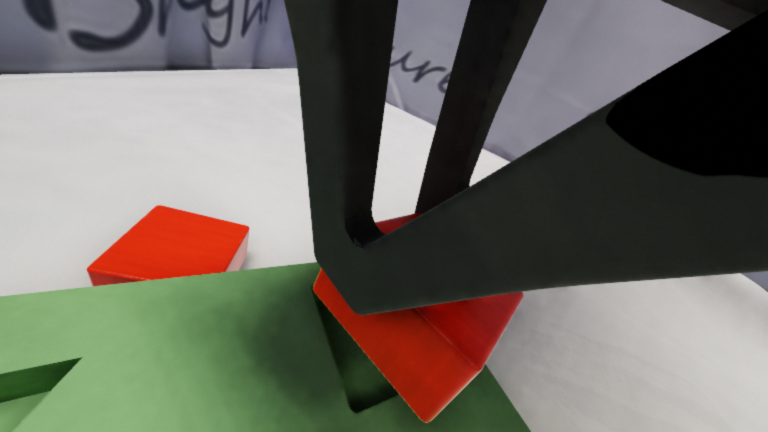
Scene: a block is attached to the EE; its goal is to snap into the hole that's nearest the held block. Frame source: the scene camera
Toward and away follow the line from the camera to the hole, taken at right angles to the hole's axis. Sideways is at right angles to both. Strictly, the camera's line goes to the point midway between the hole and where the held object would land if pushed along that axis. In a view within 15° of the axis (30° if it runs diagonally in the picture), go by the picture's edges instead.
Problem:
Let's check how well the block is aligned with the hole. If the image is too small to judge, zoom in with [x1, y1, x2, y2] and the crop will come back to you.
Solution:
[200, 102, 530, 432]
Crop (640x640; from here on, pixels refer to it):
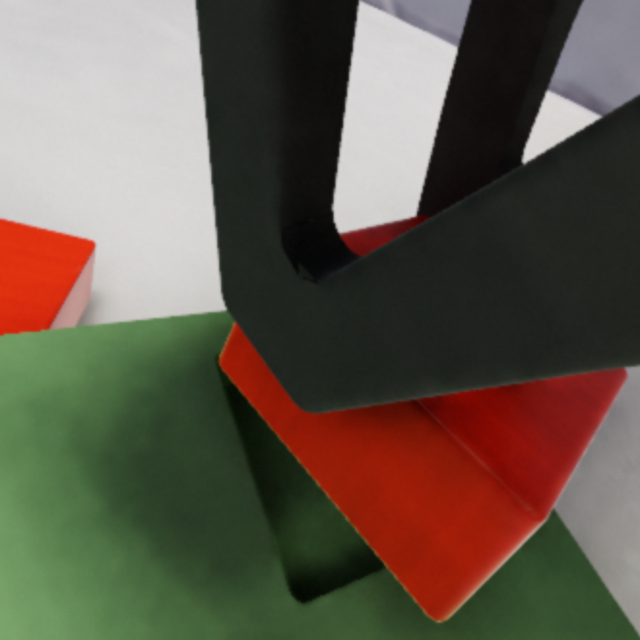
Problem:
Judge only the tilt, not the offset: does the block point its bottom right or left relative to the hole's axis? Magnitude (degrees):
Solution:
1 deg left
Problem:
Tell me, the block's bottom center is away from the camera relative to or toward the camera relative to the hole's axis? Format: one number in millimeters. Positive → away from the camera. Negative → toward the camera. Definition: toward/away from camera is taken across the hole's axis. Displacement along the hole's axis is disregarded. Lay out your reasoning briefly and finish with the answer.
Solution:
Bottom at (399,412), hole at (360,429)
Gap along the axis ≈ 15.6 mm
Pushed straight in, it lands at (354,481)
Its miss has a component of 44.7 px toward the camera
Scale that way ≈ 6.19 px/mm
Offset = 44.7 / 6.19 = 7.2 mm
Answer: -7.2
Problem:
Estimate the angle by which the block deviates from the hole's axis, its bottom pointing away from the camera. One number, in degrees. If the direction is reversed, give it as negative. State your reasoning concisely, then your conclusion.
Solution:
Bottom at (399,412)
10 mm back along its center line: (441,351)
If it were straight, that would be at (435,357)
The difference has a component of 8.7 px away from the camera
At about 6.18 px/mm, that's 8.7 / 6.18 = 1.4 mm
Its back end leans asin(1.4 / 10) = 8° that way, so its bottom points toward the camera
Answer: -8
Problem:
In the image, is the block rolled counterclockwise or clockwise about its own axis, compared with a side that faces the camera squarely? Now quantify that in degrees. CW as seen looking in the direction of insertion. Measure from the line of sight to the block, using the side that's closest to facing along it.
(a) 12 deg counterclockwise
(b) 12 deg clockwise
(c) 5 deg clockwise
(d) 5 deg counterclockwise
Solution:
b
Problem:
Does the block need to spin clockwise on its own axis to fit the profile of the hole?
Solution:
yes
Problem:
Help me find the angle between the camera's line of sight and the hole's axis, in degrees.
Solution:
39
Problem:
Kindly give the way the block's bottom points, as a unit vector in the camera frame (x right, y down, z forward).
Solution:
[-0.41, 0.80, 0.43]
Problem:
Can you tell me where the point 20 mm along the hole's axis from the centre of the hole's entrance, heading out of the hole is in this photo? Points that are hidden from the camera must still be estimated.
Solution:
(415,338)
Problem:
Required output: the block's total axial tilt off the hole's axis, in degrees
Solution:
8
